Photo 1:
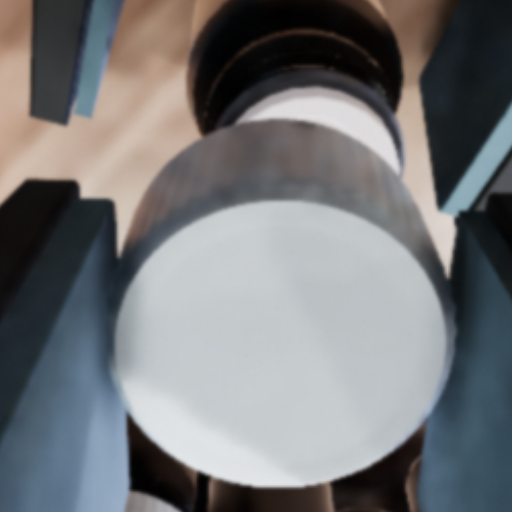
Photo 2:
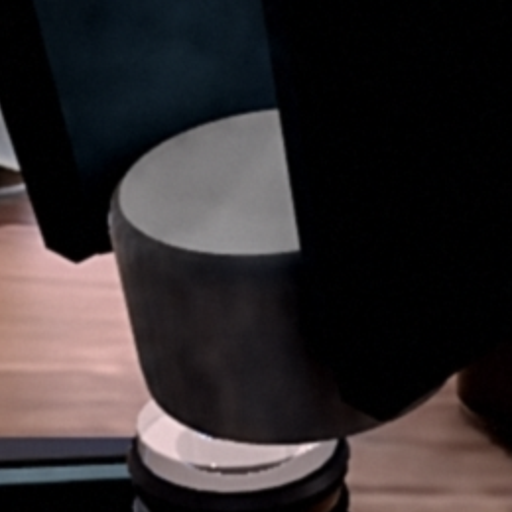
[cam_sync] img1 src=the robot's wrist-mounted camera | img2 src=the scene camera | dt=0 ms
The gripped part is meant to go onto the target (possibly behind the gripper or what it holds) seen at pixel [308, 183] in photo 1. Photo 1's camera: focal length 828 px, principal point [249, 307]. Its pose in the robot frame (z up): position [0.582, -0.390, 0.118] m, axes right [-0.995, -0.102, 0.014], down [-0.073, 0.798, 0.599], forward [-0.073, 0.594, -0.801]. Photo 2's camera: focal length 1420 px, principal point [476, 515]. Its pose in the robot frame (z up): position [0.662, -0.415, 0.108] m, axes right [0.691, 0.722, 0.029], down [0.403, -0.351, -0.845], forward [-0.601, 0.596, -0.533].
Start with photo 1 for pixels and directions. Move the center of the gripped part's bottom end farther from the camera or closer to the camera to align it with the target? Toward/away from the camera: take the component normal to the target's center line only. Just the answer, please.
Closer

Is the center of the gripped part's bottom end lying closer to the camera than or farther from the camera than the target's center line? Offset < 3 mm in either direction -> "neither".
Farther

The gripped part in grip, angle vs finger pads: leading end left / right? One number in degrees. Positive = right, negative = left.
0

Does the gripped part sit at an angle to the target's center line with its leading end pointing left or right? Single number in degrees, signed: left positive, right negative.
0

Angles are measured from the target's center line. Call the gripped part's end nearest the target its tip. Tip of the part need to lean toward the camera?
Yes

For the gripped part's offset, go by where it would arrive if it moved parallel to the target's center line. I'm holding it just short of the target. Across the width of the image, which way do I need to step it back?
To the right.

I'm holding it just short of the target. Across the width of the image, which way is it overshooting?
To the left.
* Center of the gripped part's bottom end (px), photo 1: [276, 265]
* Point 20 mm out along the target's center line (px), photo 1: [328, 314]
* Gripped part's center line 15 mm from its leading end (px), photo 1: [279, 349]
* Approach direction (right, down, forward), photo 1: [-0.01, -0.60, 0.80]
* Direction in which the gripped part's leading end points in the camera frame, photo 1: [0.01, -0.47, 0.88]
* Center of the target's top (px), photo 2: [237, 417]
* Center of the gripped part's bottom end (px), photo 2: [305, 348]
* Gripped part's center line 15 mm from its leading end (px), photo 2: [279, 186]
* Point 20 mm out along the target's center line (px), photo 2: [221, 191]
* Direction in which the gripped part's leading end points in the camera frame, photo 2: [0.05, 0.76, 0.64]
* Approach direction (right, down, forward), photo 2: [-0.03, 0.85, 0.53]
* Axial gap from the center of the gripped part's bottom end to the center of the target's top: 0.57 cm
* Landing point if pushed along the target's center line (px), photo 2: [307, 408]
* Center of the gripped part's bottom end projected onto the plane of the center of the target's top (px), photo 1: [273, 232]

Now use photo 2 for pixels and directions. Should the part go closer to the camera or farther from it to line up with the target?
Closer

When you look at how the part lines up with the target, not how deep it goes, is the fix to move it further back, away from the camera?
No
